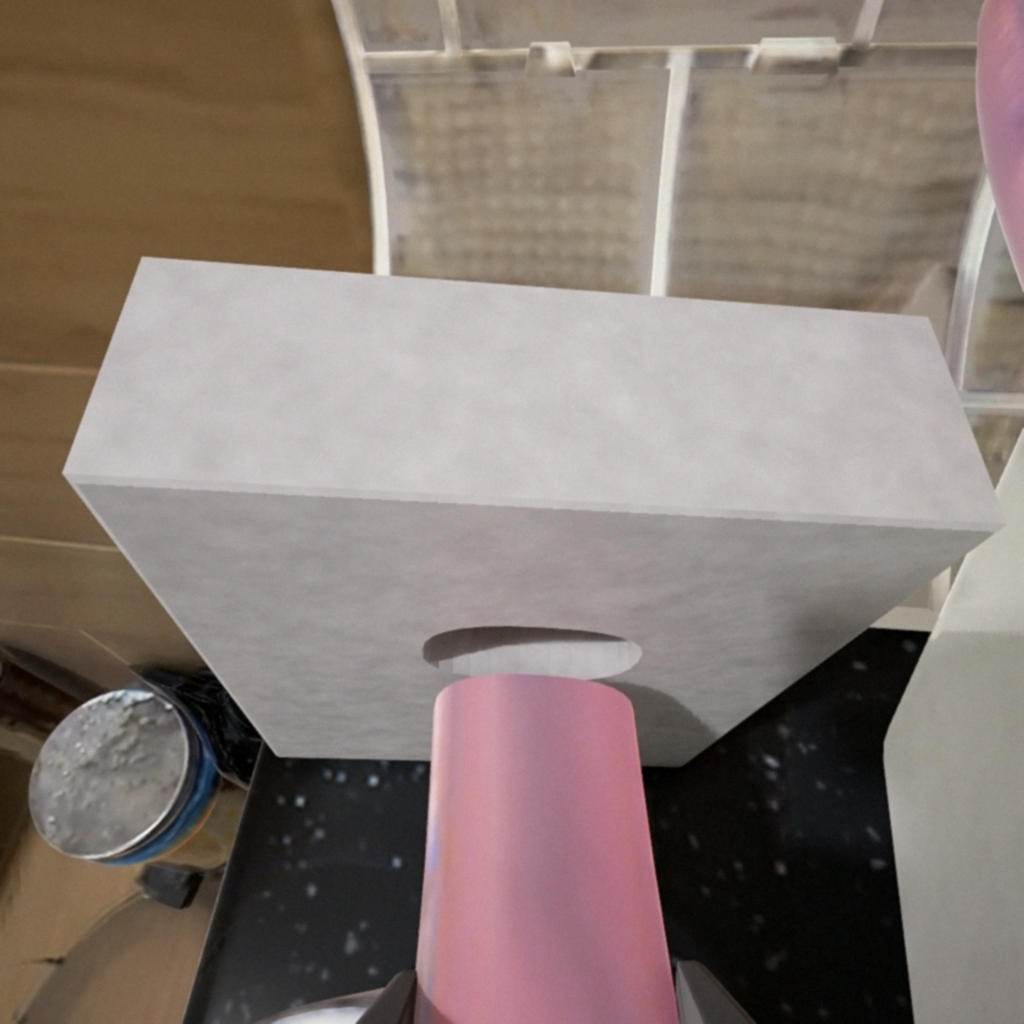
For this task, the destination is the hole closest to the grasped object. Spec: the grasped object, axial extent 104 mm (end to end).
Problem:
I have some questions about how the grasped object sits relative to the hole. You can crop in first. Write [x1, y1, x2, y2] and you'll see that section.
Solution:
[130, 394, 760, 1024]
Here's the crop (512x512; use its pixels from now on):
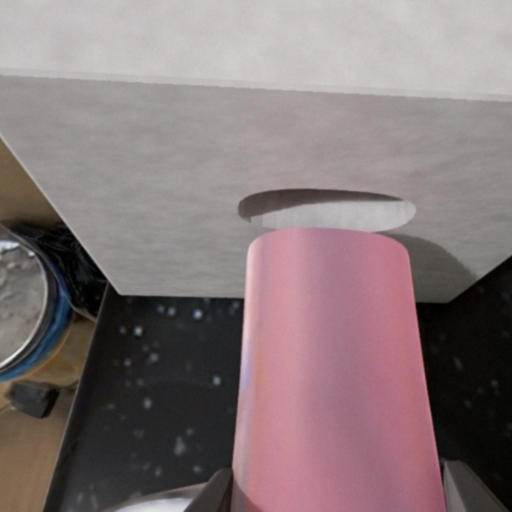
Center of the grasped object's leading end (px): [327, 259]
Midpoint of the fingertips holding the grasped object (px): [339, 498]
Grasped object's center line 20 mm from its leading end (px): [331, 351]
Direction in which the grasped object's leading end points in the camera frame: [-0.01, -0.67, 0.74]
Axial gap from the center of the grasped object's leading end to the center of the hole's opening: 10.3 mm
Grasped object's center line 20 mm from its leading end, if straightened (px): [328, 360]
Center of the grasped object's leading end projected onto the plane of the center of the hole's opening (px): [327, 213]
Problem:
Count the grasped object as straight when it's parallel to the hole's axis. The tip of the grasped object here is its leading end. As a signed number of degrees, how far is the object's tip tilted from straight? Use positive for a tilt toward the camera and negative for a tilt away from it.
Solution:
-17°
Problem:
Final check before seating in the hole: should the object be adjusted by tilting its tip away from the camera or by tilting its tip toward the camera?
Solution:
It should be adjusted by tilting its tip 17° toward the camera.
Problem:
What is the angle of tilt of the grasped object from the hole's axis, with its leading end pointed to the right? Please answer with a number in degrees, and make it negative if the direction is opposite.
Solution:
-1
